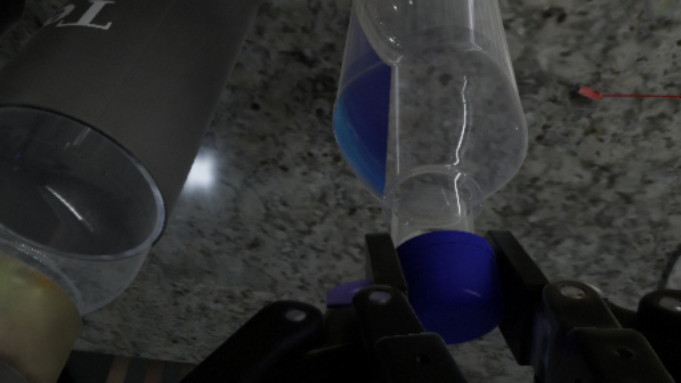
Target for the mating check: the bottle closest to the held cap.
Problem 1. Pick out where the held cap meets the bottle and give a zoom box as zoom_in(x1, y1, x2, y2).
zoom_in(340, 130, 560, 350)
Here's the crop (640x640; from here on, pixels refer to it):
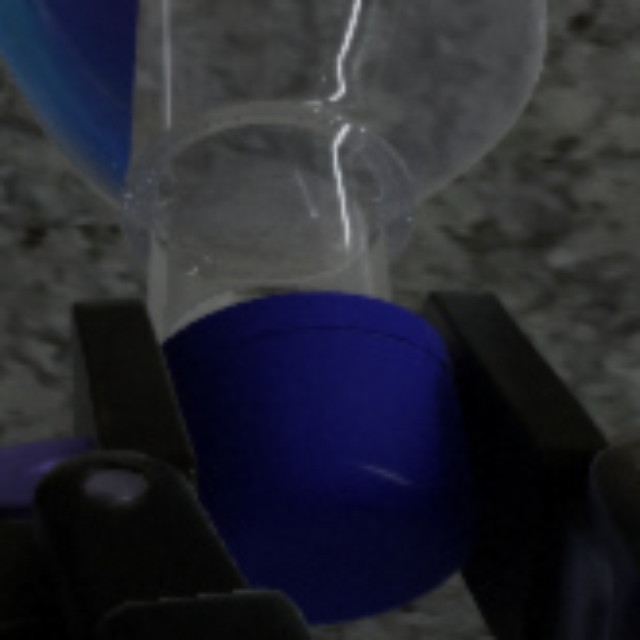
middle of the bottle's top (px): [269, 358]
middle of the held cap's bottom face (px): [291, 380]
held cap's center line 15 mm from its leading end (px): [313, 520]
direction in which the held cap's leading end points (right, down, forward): [-0.03, -0.77, 0.64]
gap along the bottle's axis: 7.2 mm
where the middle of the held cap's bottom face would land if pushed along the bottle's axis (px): [288, 323]
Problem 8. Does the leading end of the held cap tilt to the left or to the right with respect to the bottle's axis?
left
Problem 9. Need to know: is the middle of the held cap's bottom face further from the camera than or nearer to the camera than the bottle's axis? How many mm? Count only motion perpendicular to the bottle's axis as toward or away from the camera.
nearer, 5.3 mm
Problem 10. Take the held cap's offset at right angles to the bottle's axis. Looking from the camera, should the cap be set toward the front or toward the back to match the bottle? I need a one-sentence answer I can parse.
It should be set toward the back.
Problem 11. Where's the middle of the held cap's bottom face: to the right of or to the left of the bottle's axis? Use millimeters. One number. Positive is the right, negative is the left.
2.0
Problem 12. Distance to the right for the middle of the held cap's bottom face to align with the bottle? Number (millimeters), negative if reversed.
-2.0
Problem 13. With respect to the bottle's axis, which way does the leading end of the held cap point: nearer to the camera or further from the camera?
nearer
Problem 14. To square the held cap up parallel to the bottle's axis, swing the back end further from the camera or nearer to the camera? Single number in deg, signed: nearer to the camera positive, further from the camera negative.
7
